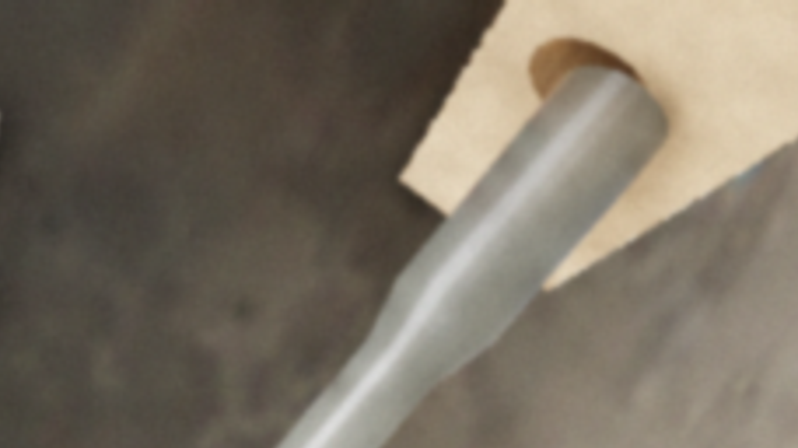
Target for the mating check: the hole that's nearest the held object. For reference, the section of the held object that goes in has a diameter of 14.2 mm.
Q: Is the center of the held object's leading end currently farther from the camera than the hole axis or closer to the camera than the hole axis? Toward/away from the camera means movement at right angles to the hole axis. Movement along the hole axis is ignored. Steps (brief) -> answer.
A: Leading end at (612, 112), hole at (589, 92)
Gap along the axis ≈ 1.6 mm
Pushed straight in, it lands at (622, 100)
Its miss has a component of 12.2 px closer to the camera
Scale that way ≈ 5.2 px/mm
Offset = 12.2 / 5.2 = 2.3 mm
So: closer
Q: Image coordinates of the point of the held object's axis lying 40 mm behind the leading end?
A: (377, 389)
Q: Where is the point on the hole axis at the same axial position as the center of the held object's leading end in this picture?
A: (579, 104)
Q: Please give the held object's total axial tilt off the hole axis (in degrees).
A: 1°
